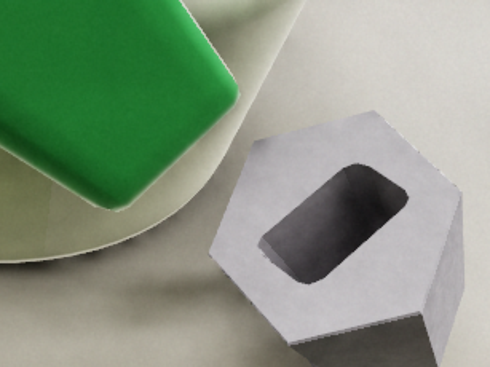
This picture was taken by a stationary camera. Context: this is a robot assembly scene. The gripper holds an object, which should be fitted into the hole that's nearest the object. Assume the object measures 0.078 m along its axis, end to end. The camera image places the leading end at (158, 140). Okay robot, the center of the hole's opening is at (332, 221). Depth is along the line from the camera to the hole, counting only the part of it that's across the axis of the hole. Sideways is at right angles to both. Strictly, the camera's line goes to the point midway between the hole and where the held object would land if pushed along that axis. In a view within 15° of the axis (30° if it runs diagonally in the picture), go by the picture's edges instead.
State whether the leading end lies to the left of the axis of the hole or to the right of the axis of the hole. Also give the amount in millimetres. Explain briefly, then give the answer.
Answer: Leading end at (158, 140), hole at (332, 221)
Gap along the axis ≈ 28.0 mm
Pushed straight in, it lands at (258, 247)
Its miss has a component of 75.0 px left
Scale that way ≈ 5.79 px/mm
Offset = 75.0 / 5.79 = 13.0 mm
Final answer: left, 13.0 mm
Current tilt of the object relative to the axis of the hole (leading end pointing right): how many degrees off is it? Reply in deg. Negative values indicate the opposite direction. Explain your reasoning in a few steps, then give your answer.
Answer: Leading end at (158, 140)
10 mm back along its center line: (87, 76)
If it were straight, that would be at (94, 72)
The difference has a component of 7.3 px left
At about 10.33 px/mm, that's 7.3 / 10.33 = 0.7 mm
Its back end leans asin(0.7 / 10) = 4° that way, so its leading end points right
Final answer: +4
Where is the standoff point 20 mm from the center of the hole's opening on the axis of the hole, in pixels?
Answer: (291, 146)
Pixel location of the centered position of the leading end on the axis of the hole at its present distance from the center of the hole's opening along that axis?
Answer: (266, 101)
